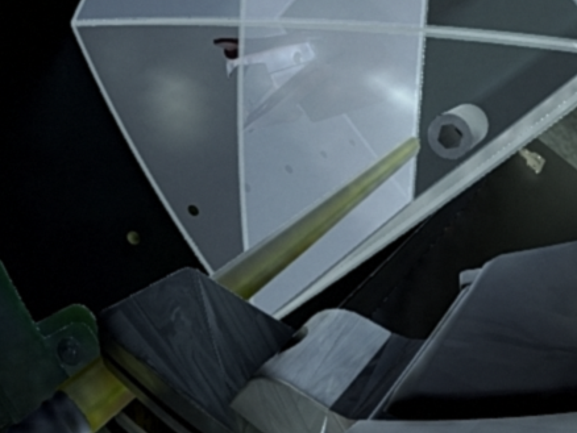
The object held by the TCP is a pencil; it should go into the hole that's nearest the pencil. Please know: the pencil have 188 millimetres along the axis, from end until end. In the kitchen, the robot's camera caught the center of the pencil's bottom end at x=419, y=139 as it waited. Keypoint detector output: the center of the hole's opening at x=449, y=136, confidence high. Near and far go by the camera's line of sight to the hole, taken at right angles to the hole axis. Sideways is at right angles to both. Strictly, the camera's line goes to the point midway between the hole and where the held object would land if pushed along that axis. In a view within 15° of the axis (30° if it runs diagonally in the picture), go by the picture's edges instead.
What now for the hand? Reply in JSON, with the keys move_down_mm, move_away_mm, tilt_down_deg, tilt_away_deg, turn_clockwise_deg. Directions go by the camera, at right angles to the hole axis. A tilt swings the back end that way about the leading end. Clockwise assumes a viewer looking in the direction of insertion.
{"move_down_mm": 5.9, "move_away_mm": 0.1, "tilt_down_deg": -3, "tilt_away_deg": 3, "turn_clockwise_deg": 0}
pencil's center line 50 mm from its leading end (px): x=375, y=172
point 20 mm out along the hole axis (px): x=436, y=144
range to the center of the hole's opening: 23.7 cm
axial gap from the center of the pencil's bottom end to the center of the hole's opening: 33.0 mm
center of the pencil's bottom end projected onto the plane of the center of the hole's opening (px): x=443, y=126
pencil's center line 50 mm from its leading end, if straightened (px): x=366, y=168
